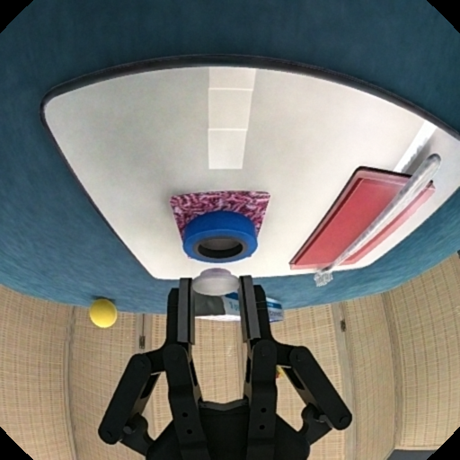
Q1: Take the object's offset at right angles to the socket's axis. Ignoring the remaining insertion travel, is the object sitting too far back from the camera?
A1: No.
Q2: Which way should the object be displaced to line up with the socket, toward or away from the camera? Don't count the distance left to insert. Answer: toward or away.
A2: away
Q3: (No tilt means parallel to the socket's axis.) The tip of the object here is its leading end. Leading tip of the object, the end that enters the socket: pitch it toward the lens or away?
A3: Toward the lens
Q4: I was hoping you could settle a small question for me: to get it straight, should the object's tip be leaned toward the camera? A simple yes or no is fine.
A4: Yes
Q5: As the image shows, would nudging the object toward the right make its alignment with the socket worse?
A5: No
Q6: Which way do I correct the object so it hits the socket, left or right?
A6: right
